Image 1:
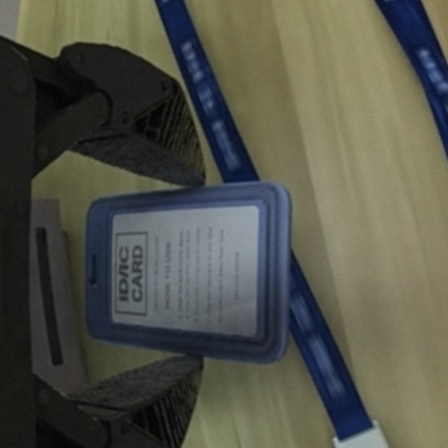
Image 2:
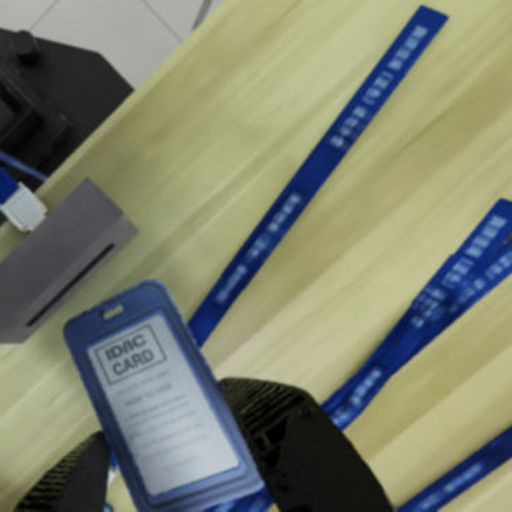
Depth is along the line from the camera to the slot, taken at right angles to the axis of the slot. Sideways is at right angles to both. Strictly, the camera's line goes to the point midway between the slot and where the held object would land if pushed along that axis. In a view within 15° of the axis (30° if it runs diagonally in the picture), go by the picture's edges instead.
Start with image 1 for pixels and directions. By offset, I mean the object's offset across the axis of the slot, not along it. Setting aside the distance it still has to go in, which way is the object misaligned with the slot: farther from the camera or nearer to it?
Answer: Farther
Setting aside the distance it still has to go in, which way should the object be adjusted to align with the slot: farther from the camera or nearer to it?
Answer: Nearer
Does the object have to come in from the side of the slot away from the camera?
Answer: Yes
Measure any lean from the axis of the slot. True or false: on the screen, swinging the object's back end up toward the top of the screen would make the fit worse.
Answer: False
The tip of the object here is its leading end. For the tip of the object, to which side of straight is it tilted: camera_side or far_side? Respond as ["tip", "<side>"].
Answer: ["tip", "camera_side"]
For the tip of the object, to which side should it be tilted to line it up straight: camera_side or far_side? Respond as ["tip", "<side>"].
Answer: ["tip", "far_side"]
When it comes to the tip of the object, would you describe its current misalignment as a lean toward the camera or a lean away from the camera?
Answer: Toward
